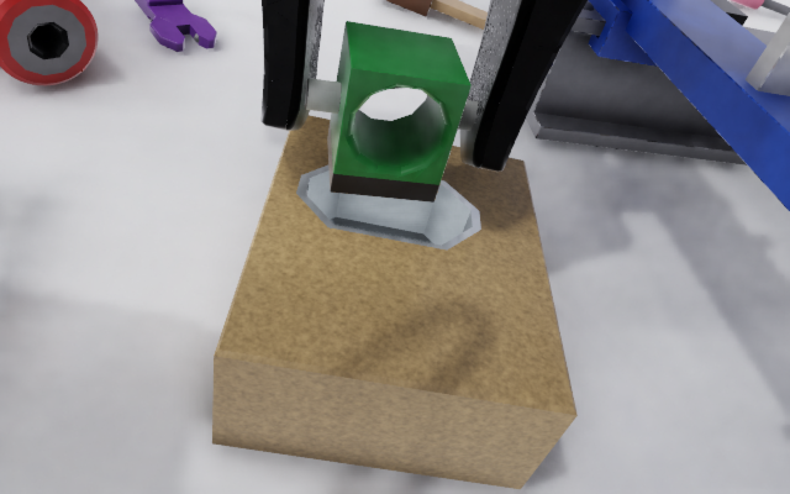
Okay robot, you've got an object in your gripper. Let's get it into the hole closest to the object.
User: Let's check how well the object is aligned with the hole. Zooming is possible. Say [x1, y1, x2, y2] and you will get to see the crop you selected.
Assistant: [180, 10, 500, 330]
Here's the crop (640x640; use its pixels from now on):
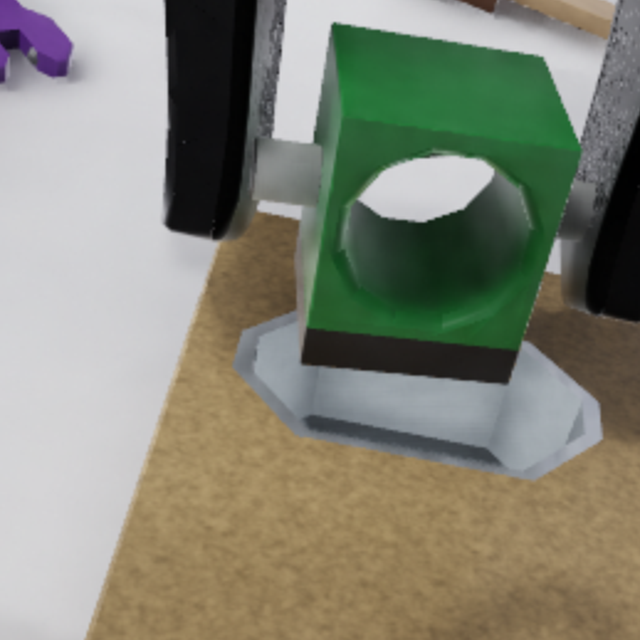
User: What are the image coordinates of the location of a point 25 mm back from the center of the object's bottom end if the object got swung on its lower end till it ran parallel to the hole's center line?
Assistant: (448, 108)
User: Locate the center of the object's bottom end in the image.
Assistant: (397, 320)
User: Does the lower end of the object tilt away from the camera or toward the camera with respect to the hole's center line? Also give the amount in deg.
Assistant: toward, 0.5°
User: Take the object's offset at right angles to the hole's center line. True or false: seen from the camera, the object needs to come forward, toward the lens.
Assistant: True
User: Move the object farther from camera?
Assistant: No
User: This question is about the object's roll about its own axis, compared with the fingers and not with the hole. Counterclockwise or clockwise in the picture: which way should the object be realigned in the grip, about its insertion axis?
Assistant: clockwise
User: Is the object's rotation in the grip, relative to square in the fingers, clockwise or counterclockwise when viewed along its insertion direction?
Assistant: Counterclockwise
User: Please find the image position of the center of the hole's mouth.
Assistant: (421, 385)
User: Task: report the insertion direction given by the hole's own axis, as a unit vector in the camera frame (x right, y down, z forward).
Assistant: [-0.21, 0.72, 0.66]
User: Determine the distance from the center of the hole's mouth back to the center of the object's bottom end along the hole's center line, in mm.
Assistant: 6.2 mm
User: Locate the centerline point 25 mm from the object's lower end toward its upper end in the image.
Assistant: (447, 106)
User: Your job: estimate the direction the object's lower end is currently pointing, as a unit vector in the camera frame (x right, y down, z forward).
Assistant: [-0.21, 0.73, 0.65]
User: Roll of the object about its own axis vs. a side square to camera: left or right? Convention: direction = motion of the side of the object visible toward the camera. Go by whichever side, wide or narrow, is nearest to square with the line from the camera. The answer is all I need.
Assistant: right
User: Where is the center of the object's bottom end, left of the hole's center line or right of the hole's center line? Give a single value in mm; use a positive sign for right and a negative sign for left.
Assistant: -4.3
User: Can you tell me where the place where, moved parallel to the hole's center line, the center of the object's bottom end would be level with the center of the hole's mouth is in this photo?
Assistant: (386, 365)
